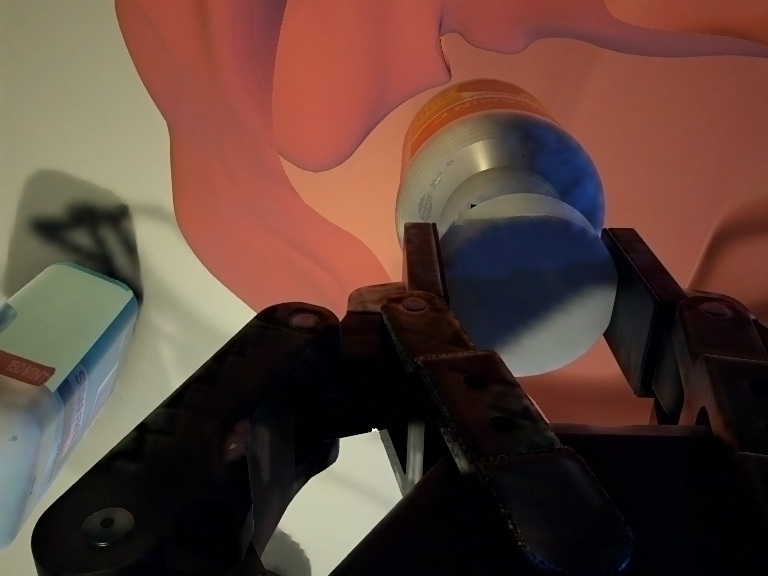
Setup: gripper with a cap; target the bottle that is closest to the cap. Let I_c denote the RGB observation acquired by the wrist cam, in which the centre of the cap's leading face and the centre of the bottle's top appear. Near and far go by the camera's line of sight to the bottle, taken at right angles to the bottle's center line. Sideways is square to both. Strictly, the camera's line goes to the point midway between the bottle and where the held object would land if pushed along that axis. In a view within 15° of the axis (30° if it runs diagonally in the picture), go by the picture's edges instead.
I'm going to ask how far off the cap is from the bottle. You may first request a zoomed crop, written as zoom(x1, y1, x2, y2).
zoom(340, 100, 650, 410)
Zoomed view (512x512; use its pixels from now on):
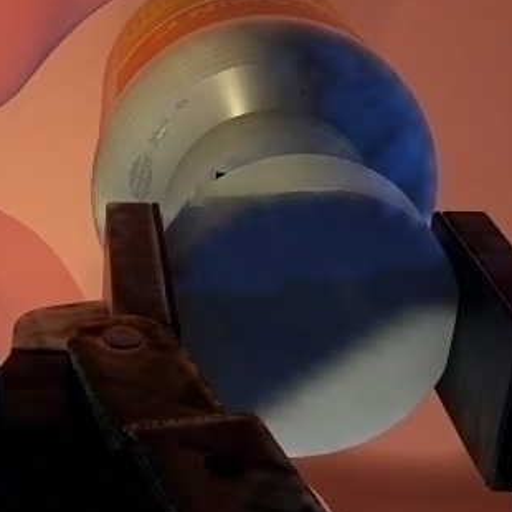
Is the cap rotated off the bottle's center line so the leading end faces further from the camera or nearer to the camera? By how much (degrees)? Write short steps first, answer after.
If it were straight, the cap would be seen about 24° from end-on
It's seen about 29° from end-on
Its back end leans 29 - 24 = 5° further from the camera, so its leading end points nearer to the camera
Answer: 5° nearer
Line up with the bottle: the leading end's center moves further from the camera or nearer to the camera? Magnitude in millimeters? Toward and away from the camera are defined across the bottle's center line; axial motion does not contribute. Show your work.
Leading end at x=291, y=289, bottle at x=280, y=247
Gap along the axis ≈ 11.0 mm
Pushed straight on, it lands at x=281, y=260
Its miss has a component of 12.2 px further from the camera
Scale that way ≈ 6.38 px/mm
Offset = 12.2 / 6.38 = 1.9 mm
Answer: 1.9 mm nearer
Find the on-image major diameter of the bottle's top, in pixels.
218
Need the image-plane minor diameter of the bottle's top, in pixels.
197
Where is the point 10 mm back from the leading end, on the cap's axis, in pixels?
x=304, y=324
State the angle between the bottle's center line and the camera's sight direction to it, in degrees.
22
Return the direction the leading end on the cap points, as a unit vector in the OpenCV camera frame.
[-0.01, -0.47, 0.88]
